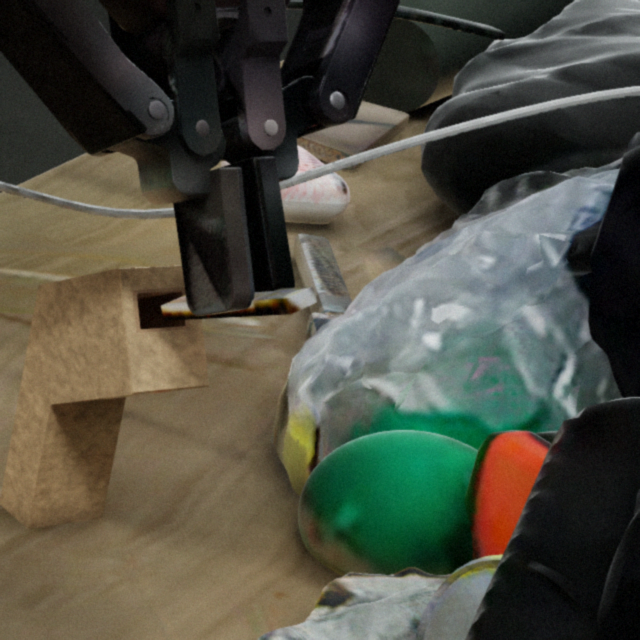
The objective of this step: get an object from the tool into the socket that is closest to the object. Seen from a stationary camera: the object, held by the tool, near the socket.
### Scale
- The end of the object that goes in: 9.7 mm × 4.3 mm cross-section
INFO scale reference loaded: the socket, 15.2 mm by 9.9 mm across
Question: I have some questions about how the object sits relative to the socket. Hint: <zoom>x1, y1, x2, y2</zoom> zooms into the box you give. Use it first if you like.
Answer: <zoom>100, 260, 200, 360</zoom>
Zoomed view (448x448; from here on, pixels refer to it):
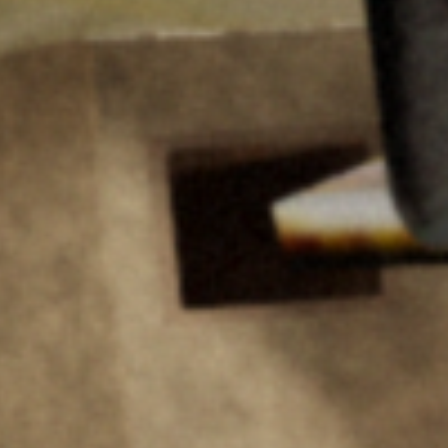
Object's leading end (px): (331, 214)
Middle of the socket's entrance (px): (275, 223)
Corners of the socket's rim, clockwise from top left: (164, 149), (367, 137), (383, 295), (181, 310)
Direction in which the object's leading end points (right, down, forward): [-0.62, 0.03, 0.78]
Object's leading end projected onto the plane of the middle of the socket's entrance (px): (277, 223)
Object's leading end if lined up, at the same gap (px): (329, 213)
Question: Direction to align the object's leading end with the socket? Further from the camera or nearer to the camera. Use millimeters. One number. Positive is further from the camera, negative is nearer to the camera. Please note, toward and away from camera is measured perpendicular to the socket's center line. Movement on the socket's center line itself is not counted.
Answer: -0.1
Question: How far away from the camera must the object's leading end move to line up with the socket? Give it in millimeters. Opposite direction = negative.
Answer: -0.1
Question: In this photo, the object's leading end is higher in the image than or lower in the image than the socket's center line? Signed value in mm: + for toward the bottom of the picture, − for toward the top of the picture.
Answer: 0.1
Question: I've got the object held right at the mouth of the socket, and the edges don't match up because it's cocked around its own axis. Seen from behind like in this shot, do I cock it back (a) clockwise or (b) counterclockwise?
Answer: a
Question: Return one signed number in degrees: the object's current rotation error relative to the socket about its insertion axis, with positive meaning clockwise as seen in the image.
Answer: -16
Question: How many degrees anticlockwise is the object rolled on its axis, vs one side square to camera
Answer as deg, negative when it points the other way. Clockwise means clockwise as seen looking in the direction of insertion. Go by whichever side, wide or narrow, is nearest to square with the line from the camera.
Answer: 16
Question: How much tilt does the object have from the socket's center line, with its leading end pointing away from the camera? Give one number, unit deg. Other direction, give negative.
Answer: 2
